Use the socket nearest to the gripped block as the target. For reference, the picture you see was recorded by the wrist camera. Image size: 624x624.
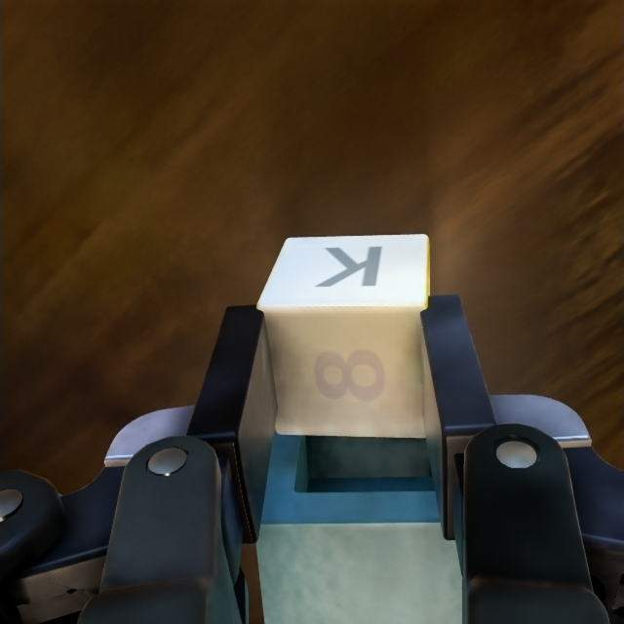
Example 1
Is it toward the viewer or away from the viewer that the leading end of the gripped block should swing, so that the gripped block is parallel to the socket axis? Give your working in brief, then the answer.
Leading end at (358, 393)
20 mm back along its center line: (351, 309)
If it were straight, that would be at (354, 302)
The difference has a component of 5.3 px toward the viewer
At about 1.89 px/mm, that's 5.3 / 1.89 = 2.8 mm
Its rear end leans asin(2.8 / 20) = 8° that way, so its leading end points away from the viewer
Final answer: toward
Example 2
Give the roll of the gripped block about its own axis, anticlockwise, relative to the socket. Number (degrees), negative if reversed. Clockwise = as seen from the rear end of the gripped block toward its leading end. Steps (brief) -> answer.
Across its leading end, its midline runs from (288, 392) to (430, 394)
Matched to the socket, that would run from (287, 396) to (430, 389)
So it's rolled about 6° clockwise
Final answer: -6
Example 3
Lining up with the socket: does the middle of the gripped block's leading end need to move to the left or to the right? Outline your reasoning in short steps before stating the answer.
Leading end at (358, 393), socket at (370, 449)
Gap along the axis ≈ 13.7 mm
Pushed straight in, it lands at (360, 449)
Its miss has a component of 9.8 px to the left
Scale that way ≈ 4.7 px/mm
Offset = 9.8 / 4.7 = 2.1 mm
Final answer: right
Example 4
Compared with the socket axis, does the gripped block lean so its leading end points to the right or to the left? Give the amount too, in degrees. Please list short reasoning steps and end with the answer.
Leading end at (358, 393)
20 mm back along its center line: (351, 309)
If it were straight, that would be at (354, 302)
The difference has a component of 3.2 px to the left
At about 5.17 px/mm, that's 3.2 / 5.17 = 0.6 mm
Its rear end leans asin(0.6 / 20) = 2° that way, so its leading end points to the right
Final answer: right, 2°
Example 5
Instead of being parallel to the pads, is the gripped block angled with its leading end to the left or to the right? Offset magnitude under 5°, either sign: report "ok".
ok
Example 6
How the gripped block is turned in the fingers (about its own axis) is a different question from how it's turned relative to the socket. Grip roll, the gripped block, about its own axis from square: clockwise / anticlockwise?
clockwise
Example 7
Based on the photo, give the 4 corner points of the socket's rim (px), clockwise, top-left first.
(303, 415), (434, 412), (451, 490), (293, 492)
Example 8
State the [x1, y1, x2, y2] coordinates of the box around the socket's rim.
[293, 412, 451, 492]
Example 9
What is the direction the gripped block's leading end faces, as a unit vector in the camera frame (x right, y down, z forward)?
[0.09, 0.86, 0.49]
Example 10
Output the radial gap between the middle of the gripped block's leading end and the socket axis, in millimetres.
2.1 mm
